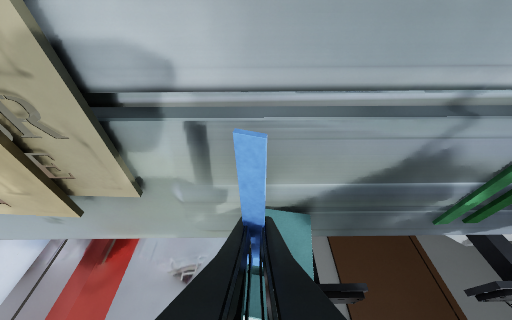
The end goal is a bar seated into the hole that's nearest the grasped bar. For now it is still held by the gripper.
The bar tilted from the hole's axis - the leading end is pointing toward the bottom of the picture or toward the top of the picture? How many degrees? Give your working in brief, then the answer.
Leading end at (255, 263)
50 mm back along its center line: (254, 209)
If it were straight, that would be at (255, 222)
The difference has a component of 13.6 px toward the top of the picture
At about 2.24 px/mm, that's 13.6 / 2.24 = 6.1 mm
Its tail end leans asin(6.1 / 50) = 7° that way, so its leading end points toward the bottom of the picture
Answer: 7 degrees down

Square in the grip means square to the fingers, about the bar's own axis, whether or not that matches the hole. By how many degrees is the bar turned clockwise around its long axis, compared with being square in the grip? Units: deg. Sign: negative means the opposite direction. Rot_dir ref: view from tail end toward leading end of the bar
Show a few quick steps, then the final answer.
Across its leading end, its midline runs from (247, 261) to (263, 264)
Square in the fingers, that would run from (247, 263) to (263, 263)
So it's rolled about 9° clockwise
Answer: +9

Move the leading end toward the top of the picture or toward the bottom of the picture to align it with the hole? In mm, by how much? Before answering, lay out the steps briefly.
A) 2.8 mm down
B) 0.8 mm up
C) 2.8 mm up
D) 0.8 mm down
Leading end at (255, 263), hole at (256, 271)
Gap along the axis ≈ 5.9 mm
Pushed straight in, it lands at (255, 266)
Its miss has a component of 5.1 px toward the top of the picture
Scale that way ≈ 1.85 px/mm
Offset = 5.1 / 1.85 = 2.8 mm
Answer: A

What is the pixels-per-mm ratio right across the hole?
1.7

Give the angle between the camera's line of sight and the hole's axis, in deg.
14

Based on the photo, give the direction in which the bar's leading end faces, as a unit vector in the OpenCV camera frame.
[0.01, 0.79, 0.61]
